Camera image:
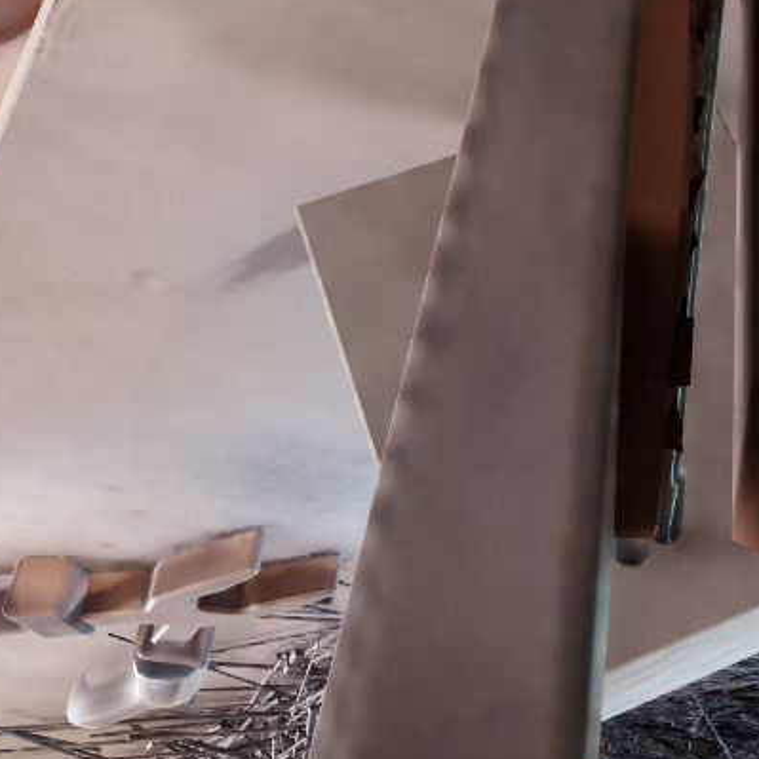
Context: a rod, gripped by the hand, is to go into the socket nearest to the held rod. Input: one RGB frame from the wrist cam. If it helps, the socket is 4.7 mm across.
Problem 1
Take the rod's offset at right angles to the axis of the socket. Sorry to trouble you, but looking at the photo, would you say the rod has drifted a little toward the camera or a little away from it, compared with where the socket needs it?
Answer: away
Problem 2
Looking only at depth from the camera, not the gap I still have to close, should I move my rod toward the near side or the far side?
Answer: Toward the near side.
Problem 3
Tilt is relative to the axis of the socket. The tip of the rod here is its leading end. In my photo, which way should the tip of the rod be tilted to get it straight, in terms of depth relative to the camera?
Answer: Away from the camera
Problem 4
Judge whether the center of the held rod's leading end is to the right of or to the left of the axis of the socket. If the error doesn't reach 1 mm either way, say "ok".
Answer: Right
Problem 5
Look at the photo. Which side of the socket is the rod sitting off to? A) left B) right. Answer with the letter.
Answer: B
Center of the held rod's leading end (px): [663, 533]
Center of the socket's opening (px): [630, 544]
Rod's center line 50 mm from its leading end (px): [687, 266]
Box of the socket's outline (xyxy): [609, 523, 651, 566]
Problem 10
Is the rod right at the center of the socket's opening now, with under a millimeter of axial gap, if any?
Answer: Yes
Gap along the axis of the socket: 0.0000 m
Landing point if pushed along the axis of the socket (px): [663, 533]
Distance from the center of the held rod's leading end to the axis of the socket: 0.0038 m
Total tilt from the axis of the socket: 9°
